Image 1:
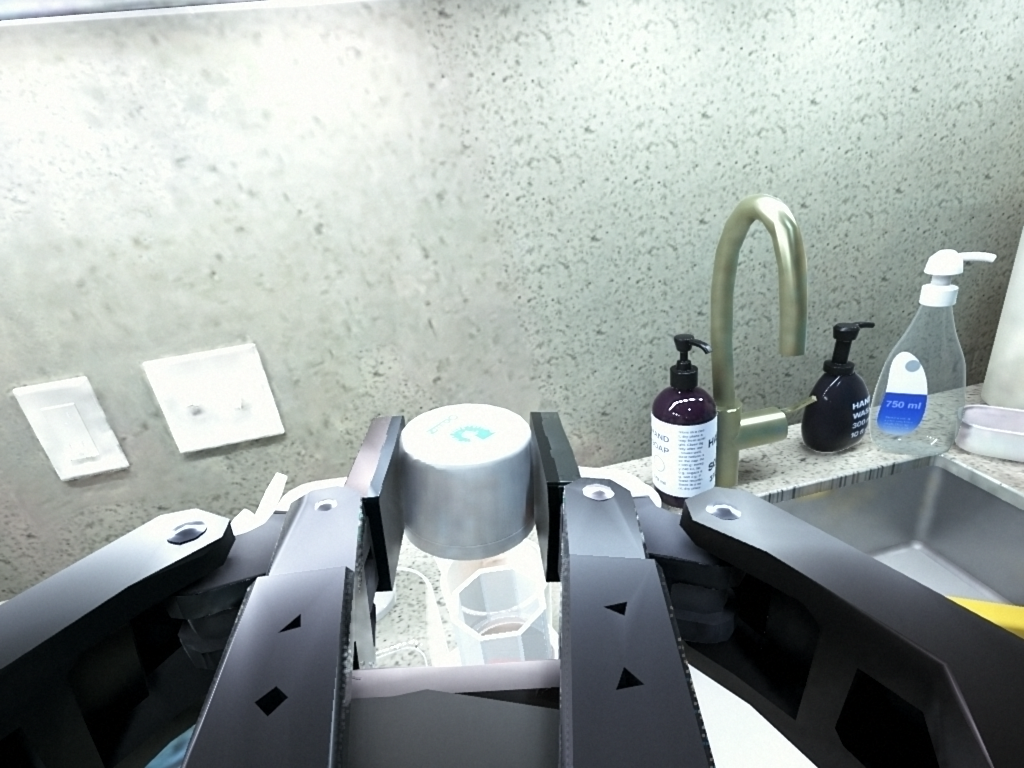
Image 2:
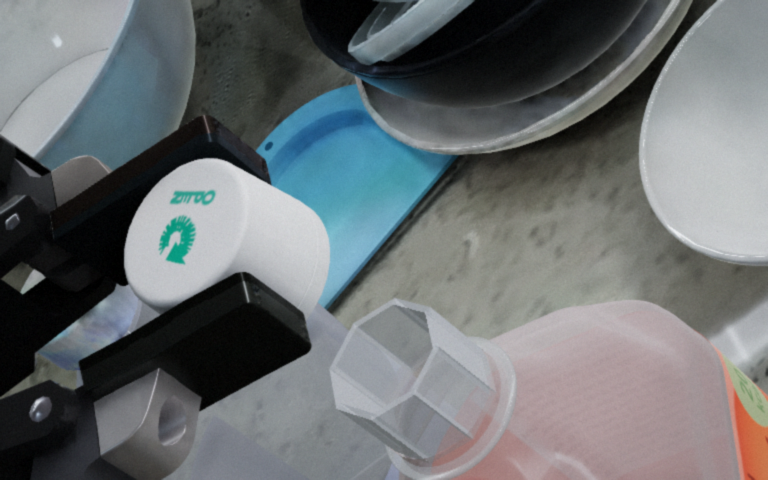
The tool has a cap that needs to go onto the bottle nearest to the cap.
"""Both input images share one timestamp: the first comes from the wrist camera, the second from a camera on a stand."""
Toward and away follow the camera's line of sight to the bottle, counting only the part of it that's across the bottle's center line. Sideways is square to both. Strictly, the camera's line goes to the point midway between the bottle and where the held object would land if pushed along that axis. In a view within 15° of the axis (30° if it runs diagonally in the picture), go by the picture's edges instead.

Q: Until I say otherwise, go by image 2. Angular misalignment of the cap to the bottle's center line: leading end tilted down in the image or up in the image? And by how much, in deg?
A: up, 4°
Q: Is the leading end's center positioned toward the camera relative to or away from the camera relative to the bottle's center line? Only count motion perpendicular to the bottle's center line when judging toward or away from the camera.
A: away
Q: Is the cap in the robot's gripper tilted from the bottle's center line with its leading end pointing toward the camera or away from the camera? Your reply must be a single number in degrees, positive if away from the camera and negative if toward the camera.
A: 5
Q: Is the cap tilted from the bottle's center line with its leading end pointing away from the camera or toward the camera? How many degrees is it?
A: away, 5°
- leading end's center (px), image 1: [469, 514]
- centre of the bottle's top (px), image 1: [498, 599]
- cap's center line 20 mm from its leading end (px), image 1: [466, 442]
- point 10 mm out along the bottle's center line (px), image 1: [493, 571]
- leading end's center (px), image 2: [262, 279]
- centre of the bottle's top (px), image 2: [382, 358]
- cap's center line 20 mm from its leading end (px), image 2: [193, 237]
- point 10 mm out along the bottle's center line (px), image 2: [352, 334]
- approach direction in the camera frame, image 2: [0.59, 0.49, 0.64]
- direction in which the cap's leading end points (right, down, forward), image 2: [0.58, 0.40, 0.71]
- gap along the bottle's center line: 32.3 mm
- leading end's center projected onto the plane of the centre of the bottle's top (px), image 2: [364, 357]
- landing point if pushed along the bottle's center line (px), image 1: [488, 613]
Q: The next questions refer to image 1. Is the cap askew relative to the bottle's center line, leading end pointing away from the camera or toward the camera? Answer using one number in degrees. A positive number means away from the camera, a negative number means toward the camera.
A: 1
